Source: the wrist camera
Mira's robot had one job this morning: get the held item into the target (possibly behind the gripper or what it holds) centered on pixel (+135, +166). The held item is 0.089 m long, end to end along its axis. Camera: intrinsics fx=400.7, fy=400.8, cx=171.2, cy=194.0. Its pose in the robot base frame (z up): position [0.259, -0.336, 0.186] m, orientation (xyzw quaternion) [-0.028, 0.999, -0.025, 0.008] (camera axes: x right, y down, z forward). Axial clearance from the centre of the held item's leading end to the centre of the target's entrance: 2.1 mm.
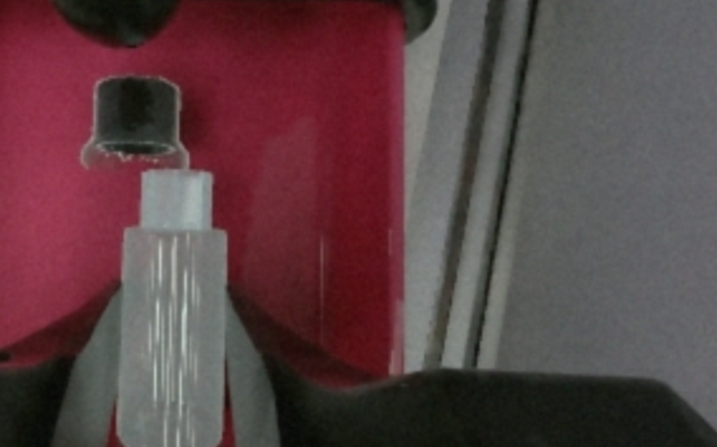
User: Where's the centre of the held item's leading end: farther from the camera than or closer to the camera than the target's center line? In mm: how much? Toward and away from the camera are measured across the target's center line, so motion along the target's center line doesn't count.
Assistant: Unclear from this view: somewhere between 18.0 mm closer and 11.0 mm farther. I'd look again from closer, or from another side.
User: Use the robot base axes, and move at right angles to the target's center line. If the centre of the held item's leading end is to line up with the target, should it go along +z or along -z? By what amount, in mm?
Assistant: Can't tell exactly from this view: somewhere between 9.0 mm -z and 14.0 mm +z. A closer look or another angle would help.
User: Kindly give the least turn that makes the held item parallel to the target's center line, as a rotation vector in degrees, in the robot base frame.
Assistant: [0, 0, 0]
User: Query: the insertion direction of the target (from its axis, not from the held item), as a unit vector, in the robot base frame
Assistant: [0.03, -1.00, -0.01]
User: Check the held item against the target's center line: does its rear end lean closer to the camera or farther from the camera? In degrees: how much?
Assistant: 0.4° farther
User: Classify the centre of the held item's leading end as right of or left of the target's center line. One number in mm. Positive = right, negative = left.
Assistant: 14.8
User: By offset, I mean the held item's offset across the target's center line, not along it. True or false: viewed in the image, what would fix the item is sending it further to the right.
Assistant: False
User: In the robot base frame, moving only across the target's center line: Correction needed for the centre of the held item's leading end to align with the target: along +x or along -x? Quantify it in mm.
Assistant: 15.0 mm +x
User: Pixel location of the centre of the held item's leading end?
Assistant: [177, 173]
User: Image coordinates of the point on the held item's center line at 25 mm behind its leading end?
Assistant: [175, 244]
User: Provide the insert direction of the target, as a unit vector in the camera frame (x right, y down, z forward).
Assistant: [0.03, -1.00, 0.06]
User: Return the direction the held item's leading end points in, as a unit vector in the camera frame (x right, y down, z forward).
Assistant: [0.03, -1.00, 0.05]
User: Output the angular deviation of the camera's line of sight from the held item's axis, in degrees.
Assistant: 84.2
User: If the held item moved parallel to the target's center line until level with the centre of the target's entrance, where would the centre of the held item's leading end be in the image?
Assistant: [177, 167]
